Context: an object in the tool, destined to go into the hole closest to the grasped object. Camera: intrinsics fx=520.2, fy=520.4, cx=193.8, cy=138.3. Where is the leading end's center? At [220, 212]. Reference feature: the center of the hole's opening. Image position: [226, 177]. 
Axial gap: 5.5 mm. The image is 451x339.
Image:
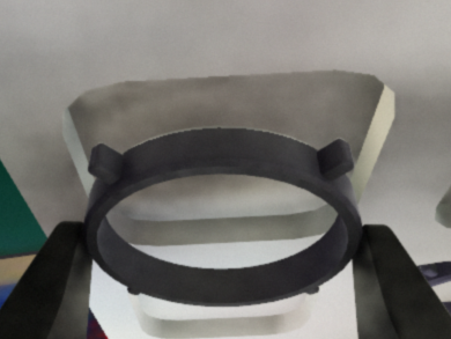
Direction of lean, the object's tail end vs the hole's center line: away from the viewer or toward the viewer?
toward
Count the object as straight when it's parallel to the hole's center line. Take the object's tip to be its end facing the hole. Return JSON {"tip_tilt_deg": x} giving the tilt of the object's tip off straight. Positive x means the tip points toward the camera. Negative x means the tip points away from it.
{"tip_tilt_deg": -4}
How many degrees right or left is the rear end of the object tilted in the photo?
3° left.
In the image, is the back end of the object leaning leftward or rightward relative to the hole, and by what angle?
Leftward, 3°
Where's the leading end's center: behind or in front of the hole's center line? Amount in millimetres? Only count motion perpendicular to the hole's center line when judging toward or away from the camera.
2.9 mm behind
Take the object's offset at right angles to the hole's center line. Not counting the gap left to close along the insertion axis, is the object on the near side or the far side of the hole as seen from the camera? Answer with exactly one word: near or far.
far
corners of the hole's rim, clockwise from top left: [41, 83], [417, 62], [345, 236], [107, 249]
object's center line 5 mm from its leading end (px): [221, 237]
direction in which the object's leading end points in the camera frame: [0.02, -0.75, 0.67]
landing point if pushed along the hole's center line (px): [218, 186]
